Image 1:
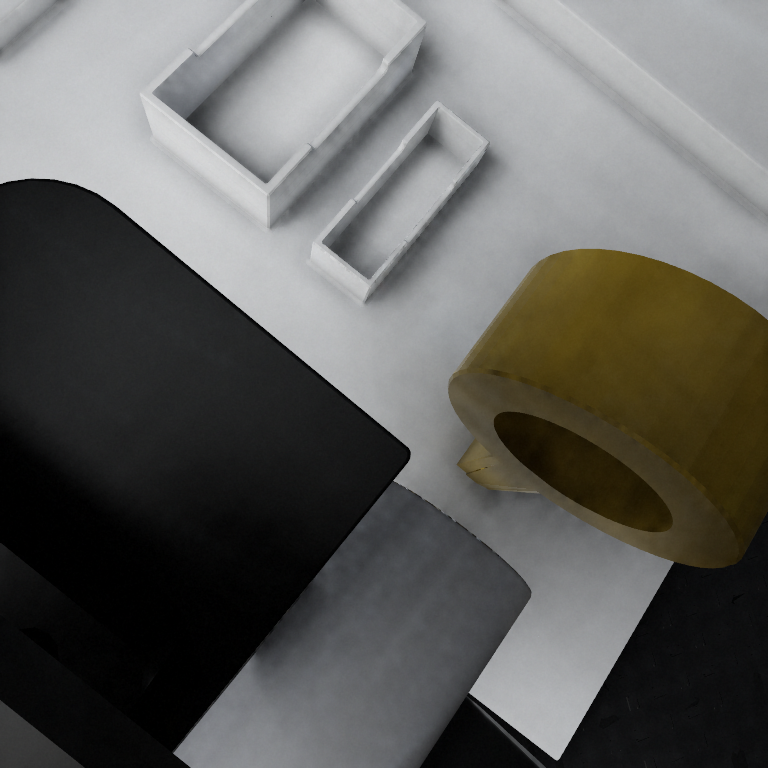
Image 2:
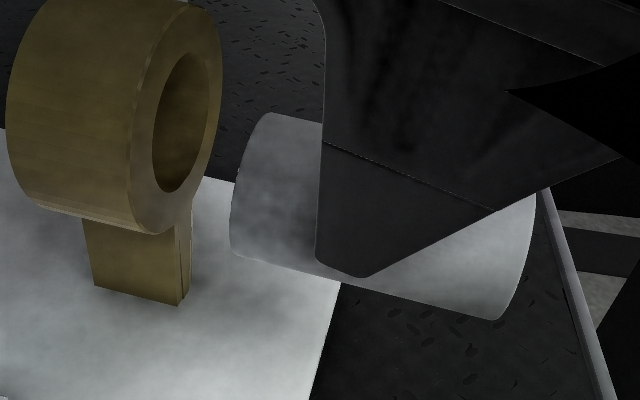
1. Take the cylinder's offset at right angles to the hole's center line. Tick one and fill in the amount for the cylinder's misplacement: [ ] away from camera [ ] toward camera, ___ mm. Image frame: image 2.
Toward camera, 6.2 mm

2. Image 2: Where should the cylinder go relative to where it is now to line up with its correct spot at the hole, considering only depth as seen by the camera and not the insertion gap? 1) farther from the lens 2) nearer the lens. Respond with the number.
1

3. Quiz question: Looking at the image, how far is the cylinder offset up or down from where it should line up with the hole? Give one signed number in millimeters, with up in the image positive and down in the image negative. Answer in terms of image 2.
-10.1 mm

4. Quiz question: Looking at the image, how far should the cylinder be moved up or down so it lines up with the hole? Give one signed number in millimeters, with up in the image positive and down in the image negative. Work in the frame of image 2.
+10.1 mm
